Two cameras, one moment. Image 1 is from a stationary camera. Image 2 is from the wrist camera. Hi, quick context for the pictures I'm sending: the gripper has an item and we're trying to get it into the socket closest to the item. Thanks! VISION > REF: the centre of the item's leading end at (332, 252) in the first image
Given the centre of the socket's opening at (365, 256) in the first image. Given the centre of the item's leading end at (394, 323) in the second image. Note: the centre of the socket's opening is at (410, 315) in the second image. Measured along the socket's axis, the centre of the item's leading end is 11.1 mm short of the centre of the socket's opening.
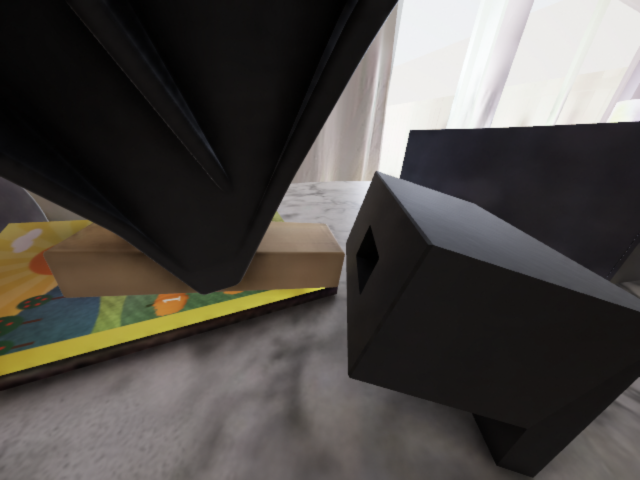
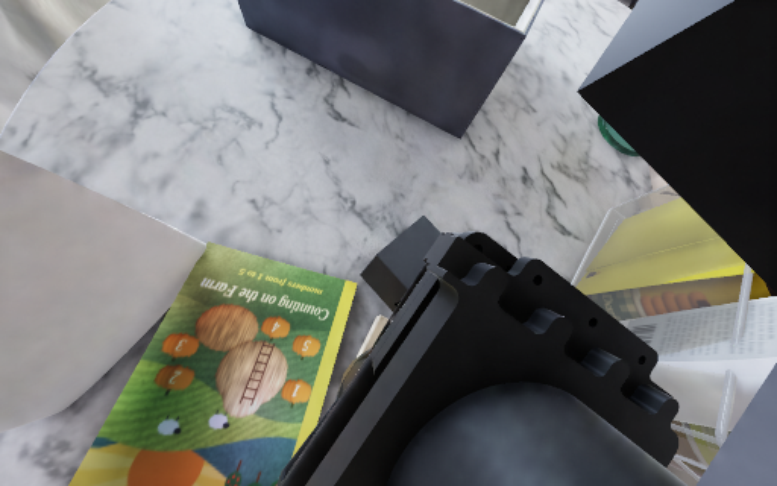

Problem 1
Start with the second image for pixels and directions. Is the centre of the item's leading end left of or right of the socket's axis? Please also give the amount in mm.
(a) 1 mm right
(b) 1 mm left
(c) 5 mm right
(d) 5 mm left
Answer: d
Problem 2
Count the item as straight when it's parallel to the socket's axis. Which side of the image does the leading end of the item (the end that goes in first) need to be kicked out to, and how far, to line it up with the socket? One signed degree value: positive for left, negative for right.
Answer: -16°
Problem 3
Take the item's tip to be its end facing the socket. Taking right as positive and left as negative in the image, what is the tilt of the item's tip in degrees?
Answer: -16°
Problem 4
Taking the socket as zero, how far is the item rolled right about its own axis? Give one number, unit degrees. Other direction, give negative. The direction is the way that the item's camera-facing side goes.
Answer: -2
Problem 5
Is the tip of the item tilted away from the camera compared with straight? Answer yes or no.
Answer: no
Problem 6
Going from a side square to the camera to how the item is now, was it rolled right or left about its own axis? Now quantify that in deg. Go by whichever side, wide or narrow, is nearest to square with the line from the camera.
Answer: 13 deg right
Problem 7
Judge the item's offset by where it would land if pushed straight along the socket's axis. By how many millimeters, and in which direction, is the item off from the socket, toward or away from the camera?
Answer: 4 mm away from the camera
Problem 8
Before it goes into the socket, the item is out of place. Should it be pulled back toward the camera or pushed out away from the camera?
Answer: Pulled back
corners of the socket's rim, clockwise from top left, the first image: (370, 223), (379, 258), (359, 296), (356, 255)
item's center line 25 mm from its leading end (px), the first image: (264, 252)
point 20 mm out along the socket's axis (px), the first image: (312, 239)
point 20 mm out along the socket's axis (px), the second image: (392, 336)
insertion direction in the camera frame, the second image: [0.65, -0.54, 0.54]
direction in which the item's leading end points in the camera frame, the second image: [0.45, -0.80, 0.41]
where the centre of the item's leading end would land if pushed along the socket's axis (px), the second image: (403, 312)
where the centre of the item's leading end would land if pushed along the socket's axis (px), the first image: (359, 261)
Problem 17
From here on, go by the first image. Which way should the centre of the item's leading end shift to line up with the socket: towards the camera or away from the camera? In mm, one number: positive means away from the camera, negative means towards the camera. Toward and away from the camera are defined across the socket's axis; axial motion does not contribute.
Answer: -6
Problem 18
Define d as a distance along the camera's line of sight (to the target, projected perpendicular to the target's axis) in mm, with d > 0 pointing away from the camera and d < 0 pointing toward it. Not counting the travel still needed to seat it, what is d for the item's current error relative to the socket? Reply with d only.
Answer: 6
